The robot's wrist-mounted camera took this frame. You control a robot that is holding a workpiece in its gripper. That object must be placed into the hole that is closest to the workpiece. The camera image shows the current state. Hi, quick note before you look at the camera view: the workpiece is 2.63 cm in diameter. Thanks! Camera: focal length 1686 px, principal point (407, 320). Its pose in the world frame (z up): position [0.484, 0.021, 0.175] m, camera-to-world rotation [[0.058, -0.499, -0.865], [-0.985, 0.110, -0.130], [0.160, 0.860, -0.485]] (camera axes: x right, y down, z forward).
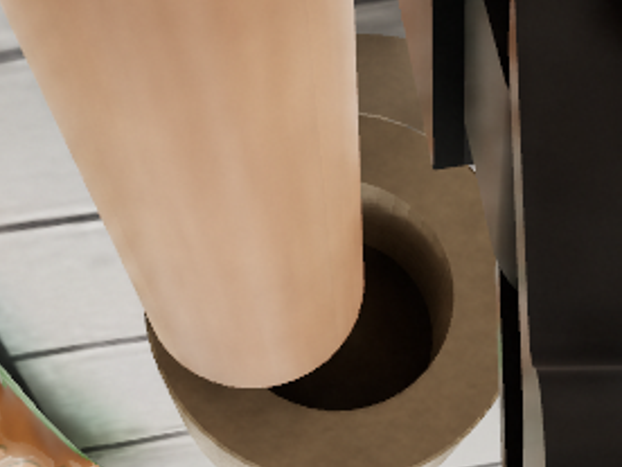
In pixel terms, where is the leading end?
(255, 286)
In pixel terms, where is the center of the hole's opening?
(336, 293)
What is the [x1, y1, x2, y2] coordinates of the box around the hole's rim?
[217, 179, 453, 410]
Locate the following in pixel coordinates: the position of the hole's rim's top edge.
(337, 179)
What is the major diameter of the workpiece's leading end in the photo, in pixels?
216 px
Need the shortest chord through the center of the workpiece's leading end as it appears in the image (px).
203 px
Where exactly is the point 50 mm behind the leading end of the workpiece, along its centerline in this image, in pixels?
(215, 123)
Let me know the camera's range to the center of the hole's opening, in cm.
21.0 cm
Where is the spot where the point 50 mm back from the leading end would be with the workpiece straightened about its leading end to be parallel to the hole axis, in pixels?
(245, 176)
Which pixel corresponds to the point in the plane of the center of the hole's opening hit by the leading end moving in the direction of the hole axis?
(255, 295)
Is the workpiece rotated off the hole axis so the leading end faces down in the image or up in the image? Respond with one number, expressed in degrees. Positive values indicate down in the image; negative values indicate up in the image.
5.9
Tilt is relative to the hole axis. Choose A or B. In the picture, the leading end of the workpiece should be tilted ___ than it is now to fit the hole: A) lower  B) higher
B
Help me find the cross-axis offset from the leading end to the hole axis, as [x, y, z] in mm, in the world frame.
[0.0, -9.9, 1.0]
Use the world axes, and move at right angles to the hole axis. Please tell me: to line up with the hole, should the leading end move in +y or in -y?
-y
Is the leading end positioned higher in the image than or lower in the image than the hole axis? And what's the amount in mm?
lower, 0.4 mm
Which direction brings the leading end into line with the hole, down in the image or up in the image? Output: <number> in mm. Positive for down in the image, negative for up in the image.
-0.4
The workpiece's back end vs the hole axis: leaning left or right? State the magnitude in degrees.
left, 3.2°
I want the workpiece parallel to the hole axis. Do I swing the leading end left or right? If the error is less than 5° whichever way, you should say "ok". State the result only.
ok
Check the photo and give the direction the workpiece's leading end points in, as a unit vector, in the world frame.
[-0.97, -0.08, -0.23]
